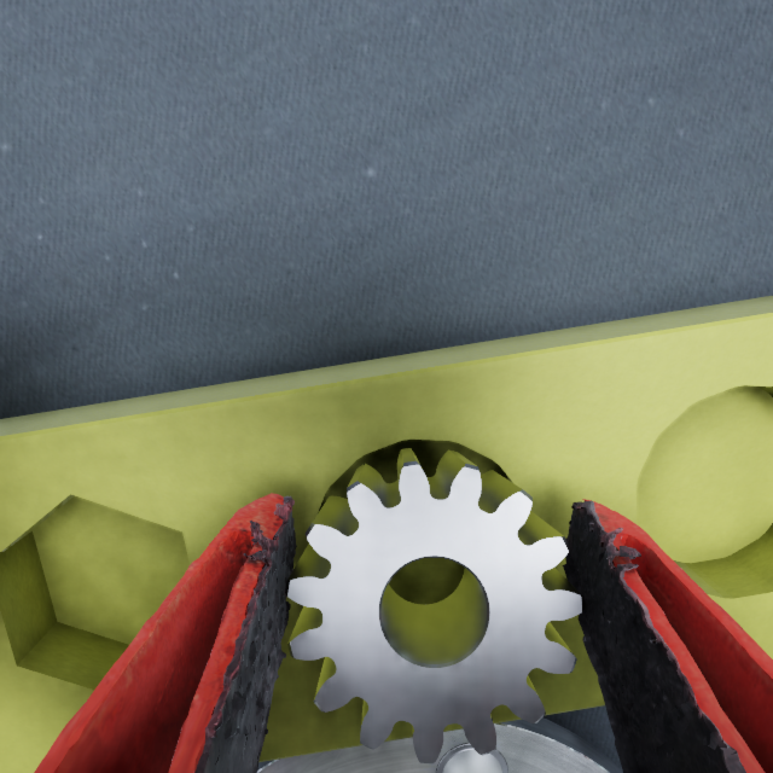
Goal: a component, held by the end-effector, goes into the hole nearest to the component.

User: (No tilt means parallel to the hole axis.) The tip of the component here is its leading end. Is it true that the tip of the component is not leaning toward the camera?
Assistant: Yes
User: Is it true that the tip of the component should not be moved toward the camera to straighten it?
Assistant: No
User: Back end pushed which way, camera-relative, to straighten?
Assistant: Away from the camera.
